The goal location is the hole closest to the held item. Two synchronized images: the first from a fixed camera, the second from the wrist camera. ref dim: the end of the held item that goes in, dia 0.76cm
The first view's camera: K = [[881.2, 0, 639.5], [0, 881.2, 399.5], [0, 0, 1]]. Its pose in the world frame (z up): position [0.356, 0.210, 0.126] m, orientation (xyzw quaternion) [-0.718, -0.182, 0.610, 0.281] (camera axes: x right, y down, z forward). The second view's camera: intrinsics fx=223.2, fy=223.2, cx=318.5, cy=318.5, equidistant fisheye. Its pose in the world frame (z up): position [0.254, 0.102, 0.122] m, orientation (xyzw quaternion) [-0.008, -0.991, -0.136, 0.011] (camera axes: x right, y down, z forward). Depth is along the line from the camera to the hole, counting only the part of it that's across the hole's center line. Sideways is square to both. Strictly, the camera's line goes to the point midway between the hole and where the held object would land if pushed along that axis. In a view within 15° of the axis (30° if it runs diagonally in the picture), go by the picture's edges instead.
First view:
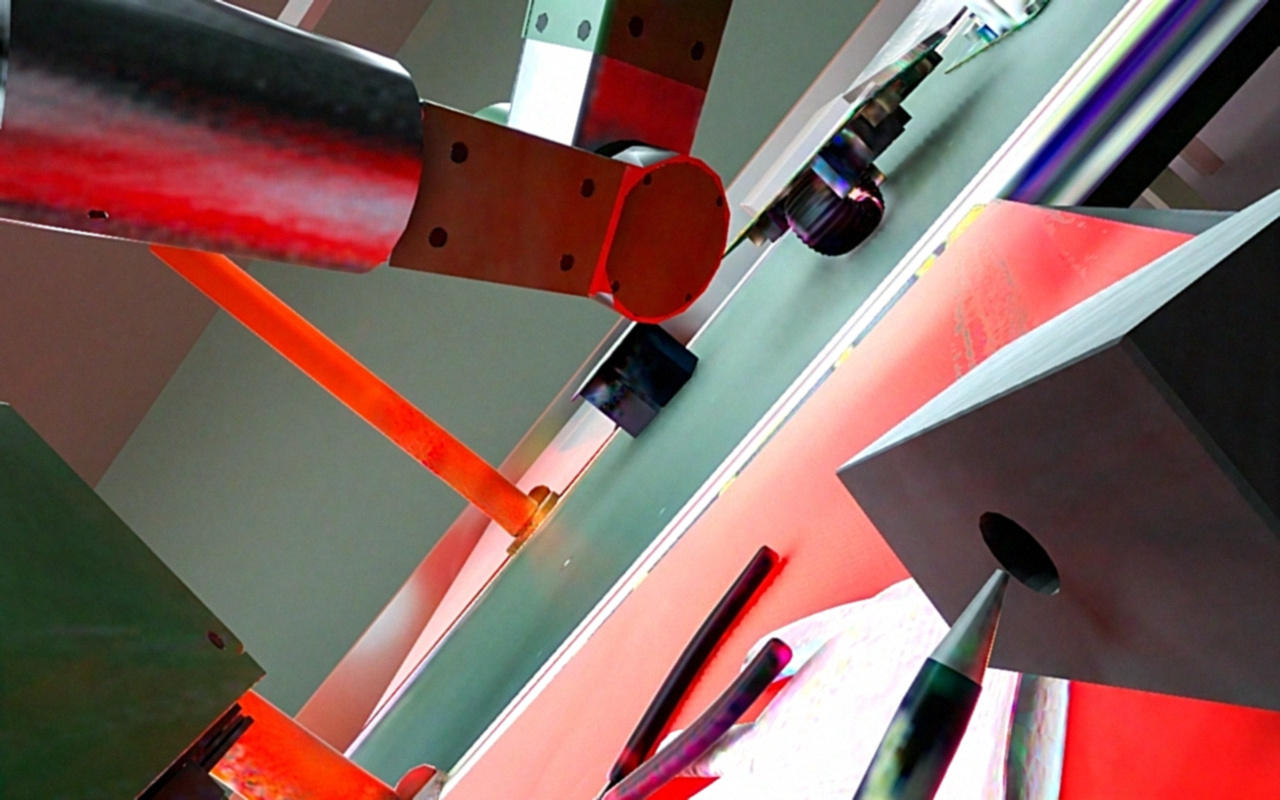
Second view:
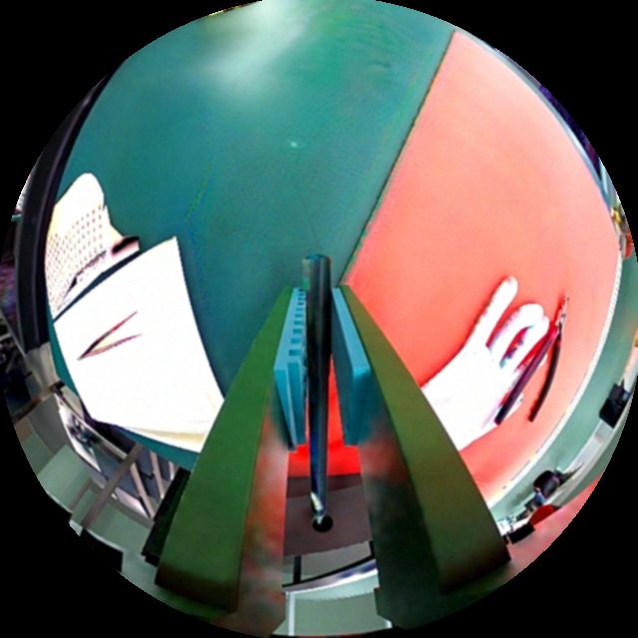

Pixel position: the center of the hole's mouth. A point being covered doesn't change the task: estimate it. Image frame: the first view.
x=1018, y=553
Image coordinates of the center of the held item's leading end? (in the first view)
x=1003, y=572
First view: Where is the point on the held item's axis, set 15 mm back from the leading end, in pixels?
x=951, y=679
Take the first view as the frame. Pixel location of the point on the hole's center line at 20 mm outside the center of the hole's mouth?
x=902, y=646
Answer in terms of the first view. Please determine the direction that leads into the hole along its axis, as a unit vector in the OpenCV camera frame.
[0.81, -0.55, 0.20]
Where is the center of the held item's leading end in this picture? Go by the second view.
x=319, y=522
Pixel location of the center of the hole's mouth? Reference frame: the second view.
x=322, y=522
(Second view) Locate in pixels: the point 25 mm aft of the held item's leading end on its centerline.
x=318, y=501
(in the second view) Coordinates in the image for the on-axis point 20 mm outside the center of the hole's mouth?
x=322, y=520
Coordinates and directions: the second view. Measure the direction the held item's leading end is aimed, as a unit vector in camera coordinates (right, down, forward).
[0.00, 0.99, 0.14]
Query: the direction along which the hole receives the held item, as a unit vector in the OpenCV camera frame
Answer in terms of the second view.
[0.01, 0.84, 0.55]
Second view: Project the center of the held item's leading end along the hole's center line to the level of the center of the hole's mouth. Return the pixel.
x=319, y=523
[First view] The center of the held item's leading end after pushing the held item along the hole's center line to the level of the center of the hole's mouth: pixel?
x=1026, y=553
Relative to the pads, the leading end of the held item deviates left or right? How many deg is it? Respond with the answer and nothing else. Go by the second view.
1 deg left
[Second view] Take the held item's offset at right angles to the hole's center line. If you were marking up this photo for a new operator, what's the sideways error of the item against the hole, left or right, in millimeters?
Left, 1.9 mm
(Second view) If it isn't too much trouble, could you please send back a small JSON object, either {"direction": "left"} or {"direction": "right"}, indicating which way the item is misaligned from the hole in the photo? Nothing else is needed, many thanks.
{"direction": "left"}
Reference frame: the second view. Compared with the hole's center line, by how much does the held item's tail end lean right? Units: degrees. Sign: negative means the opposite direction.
0
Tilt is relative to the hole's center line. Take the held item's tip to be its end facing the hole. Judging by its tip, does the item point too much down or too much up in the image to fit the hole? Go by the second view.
down
